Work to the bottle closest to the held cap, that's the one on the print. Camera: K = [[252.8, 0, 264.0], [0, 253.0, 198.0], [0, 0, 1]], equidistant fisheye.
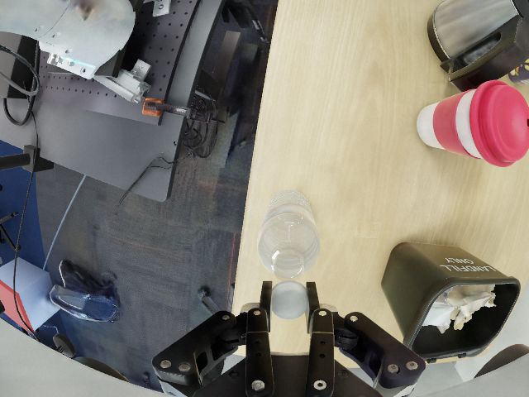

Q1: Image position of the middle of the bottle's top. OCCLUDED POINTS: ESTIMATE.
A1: (288, 265)
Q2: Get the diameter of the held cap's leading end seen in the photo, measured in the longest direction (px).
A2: 39
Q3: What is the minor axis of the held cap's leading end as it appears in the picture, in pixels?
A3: 32
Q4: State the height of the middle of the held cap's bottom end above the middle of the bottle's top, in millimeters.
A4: 31.0
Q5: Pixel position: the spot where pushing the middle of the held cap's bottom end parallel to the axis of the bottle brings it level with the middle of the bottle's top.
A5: (289, 276)
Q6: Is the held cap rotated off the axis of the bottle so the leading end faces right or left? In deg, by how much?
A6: 1° left
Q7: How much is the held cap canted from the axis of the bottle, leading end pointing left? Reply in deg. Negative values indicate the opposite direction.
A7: 1
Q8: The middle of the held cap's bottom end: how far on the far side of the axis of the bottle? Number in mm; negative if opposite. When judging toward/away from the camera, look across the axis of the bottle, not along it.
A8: 10.9
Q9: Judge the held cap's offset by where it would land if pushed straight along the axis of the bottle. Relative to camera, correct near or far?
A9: Near
